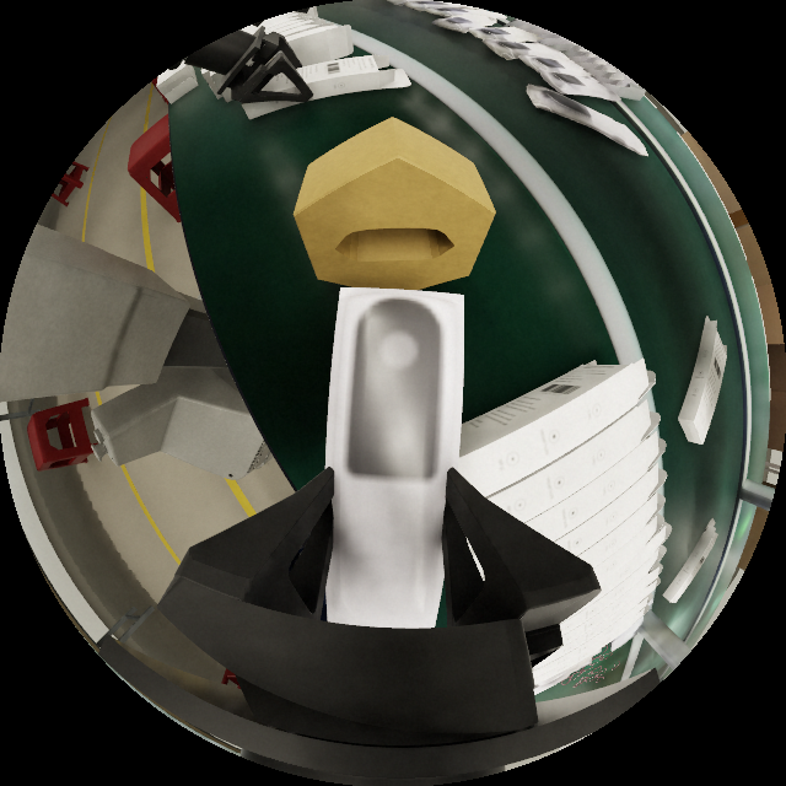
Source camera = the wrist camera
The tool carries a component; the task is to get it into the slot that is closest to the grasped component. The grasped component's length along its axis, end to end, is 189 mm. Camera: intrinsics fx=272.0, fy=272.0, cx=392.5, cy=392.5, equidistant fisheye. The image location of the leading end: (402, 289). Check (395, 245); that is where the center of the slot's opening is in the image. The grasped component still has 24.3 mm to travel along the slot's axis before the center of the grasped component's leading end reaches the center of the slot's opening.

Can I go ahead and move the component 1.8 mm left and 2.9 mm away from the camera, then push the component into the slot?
Not yet. That move goes the wrong way. Tilt the component's rear end 6 deg right and 8 deg toward the camera, pivoting on its leading end. Shift the component 1.8 mm left and 2.9 mm toward the camera. Then slide it straight in.

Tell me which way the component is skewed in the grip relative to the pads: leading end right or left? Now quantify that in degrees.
Right, 1 deg
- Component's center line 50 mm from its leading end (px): (395, 406)
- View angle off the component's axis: 64 deg
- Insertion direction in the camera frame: [-0.04, -0.98, 0.21]
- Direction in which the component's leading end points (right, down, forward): [0.06, -1.00, 0.07]
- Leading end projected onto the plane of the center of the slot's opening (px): (399, 249)
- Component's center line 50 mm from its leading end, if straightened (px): (409, 404)
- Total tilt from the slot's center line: 10 deg
